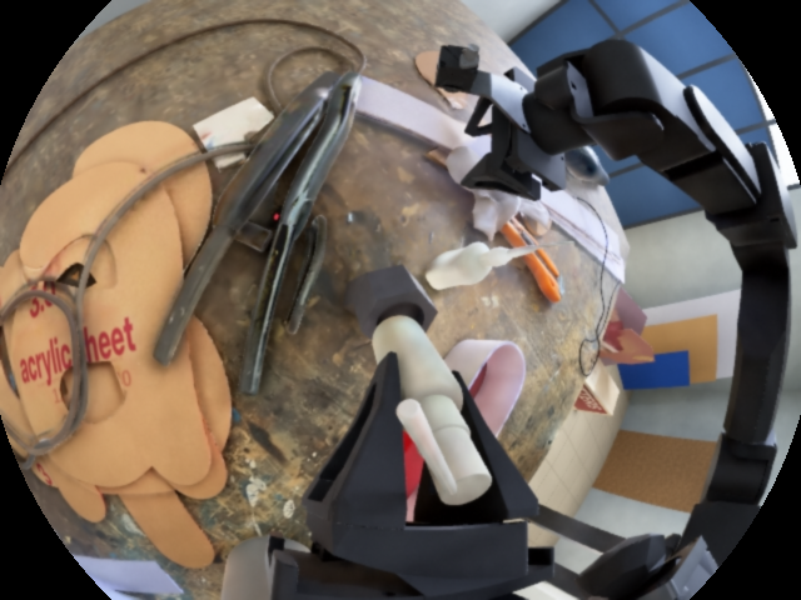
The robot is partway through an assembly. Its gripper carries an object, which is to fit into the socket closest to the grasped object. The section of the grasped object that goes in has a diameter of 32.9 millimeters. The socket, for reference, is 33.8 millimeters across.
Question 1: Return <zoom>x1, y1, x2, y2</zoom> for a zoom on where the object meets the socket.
<zoom>290, 250, 590, 550</zoom>
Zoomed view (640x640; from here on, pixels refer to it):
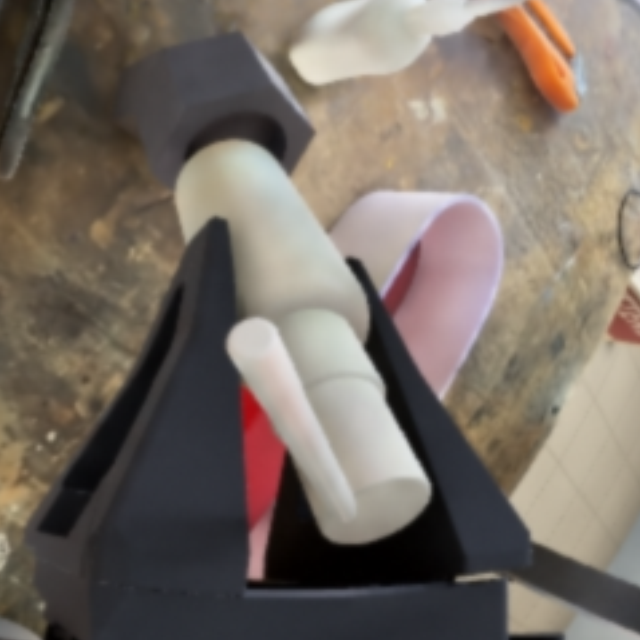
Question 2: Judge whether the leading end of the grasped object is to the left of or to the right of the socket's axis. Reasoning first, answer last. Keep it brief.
Leading end at (229, 189), socket at (236, 154)
Gap along the axis ≈ 13.3 mm
Pushed straight in, it lands at (217, 161)
Its miss has a component of 19.8 px left
Scale that way ≈ 3.17 px/mm
Offset = 19.8 / 3.17 = 6.2 mm
Final answer: Left
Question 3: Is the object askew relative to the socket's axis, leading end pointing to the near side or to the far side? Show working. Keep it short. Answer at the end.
If it were straight, the object would be seen about 46° from end-on
It's seen about 27° from end-on
Its tail end leans 46 - 27 = 19° to the near side, so its leading end points to the far side
Final answer: Far side
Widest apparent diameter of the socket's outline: 107 px
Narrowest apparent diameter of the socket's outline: 77 px
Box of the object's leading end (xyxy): [175, 138, 281, 236]
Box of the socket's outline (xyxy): [184, 110, 286, 194]
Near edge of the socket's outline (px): (220, 116)
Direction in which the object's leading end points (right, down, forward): [-0.19, -0.29, 0.94]
